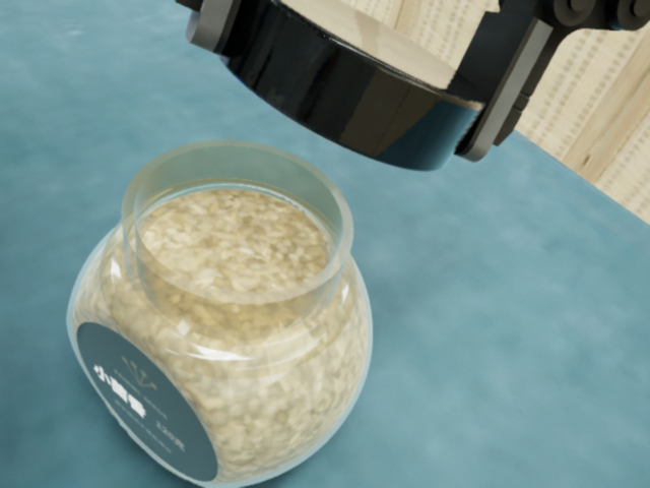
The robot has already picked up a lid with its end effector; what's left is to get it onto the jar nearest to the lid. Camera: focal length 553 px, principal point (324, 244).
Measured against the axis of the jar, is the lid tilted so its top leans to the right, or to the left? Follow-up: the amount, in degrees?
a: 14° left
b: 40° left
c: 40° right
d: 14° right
d
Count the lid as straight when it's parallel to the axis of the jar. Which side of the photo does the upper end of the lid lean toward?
The right.
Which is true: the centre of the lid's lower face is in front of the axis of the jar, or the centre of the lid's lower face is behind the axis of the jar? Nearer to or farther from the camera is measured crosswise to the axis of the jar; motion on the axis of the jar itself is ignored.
Behind
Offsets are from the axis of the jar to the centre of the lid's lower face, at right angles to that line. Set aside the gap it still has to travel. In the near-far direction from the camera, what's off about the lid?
It's too far from the camera.
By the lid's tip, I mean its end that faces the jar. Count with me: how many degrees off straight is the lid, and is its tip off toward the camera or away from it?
16 degrees, toward the camera.
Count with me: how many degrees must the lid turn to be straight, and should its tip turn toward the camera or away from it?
16 degrees, away from the camera.
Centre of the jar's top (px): (242, 210)
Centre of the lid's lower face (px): (335, 99)
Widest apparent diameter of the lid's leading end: 262 px
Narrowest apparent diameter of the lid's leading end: 67 px
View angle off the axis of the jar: 46°
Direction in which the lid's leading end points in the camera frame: [-0.45, 0.77, 0.46]
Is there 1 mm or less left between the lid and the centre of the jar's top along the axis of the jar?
No
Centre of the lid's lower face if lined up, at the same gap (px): (254, 126)
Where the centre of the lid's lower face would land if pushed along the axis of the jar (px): (314, 179)
